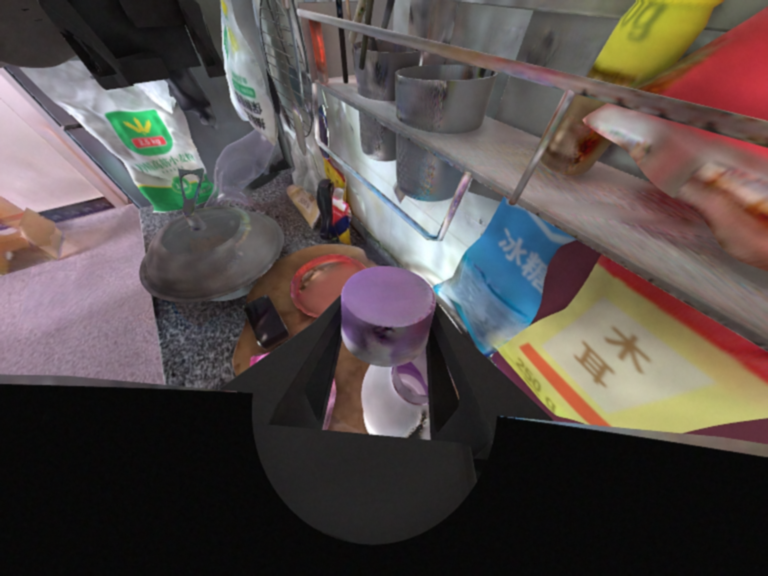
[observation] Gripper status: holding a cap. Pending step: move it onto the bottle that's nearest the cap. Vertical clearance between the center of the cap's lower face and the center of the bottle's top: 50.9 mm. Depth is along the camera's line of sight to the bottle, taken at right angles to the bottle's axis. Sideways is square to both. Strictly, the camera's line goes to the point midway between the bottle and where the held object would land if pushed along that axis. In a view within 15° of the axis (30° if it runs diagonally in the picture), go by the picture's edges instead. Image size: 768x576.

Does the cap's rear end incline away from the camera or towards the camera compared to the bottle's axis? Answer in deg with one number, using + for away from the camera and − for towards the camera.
15
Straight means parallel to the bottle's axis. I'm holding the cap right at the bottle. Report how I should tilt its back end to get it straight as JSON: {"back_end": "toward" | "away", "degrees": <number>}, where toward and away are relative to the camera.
{"back_end": "toward", "degrees": 15}
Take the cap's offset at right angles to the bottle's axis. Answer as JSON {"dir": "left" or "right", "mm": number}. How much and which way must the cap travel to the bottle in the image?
{"dir": "right", "mm": 31}
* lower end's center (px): (385, 328)
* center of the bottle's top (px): (423, 366)
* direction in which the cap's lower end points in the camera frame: [-0.07, 0.77, 0.63]
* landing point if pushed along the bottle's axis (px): (382, 358)
